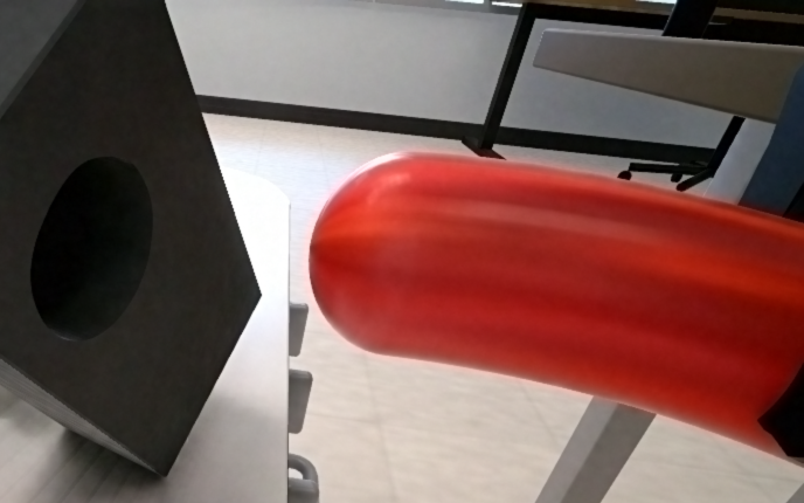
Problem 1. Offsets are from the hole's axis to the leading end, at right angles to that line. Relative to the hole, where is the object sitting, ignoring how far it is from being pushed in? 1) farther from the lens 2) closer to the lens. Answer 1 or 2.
1
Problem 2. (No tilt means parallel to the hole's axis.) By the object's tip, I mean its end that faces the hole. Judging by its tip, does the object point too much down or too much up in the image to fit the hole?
up
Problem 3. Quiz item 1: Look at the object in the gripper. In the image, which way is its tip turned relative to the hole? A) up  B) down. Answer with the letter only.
A
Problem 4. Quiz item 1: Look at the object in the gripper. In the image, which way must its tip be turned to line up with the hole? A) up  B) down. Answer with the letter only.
B
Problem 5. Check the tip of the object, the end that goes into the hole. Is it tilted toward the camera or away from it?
Toward the camera
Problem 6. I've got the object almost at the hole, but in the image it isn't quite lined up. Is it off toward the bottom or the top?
top
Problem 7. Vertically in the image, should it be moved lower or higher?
Lower
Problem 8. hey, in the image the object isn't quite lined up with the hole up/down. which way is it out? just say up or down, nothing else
up
